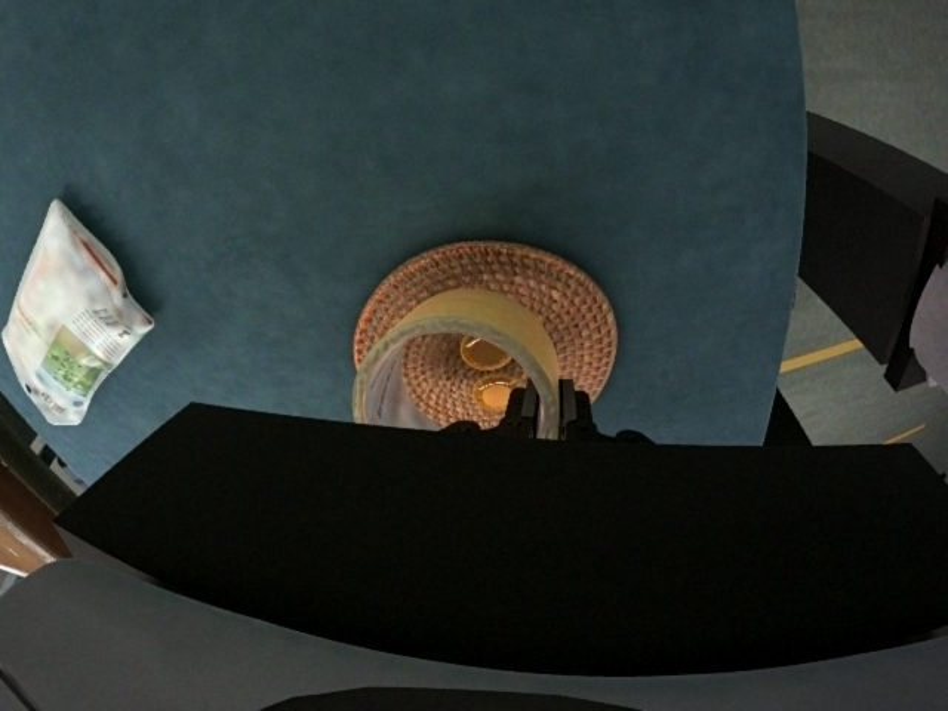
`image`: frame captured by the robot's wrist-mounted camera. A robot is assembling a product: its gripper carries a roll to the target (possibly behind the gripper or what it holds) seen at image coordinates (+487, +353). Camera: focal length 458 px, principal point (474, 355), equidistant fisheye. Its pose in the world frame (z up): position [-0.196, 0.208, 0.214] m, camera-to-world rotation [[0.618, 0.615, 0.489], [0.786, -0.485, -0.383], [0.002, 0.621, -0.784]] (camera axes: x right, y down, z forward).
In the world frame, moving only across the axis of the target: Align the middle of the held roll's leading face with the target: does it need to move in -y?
no
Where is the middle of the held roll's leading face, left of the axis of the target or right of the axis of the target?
left
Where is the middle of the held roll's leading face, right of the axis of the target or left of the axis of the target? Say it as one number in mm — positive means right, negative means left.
-8.4
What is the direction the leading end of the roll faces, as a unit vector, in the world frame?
[0.34, -0.06, -0.94]
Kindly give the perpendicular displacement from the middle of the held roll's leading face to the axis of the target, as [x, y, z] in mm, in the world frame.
[7.5, 4.9, 0.0]
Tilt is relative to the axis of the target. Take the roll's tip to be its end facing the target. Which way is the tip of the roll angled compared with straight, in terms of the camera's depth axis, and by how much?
Away from the camera, 18°
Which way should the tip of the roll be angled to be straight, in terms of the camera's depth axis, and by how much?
Toward the camera, 18°
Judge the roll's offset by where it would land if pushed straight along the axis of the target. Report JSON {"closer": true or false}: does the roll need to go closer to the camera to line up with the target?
{"closer": false}
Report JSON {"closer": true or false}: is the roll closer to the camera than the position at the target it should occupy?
{"closer": true}
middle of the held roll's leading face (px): (472, 372)
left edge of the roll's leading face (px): (390, 369)
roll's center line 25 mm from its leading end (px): (463, 392)
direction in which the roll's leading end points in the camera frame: [0.16, -0.35, 0.92]
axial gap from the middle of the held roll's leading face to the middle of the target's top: 20.1 mm
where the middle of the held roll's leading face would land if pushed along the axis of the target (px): (472, 349)
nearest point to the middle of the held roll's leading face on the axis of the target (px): (488, 376)
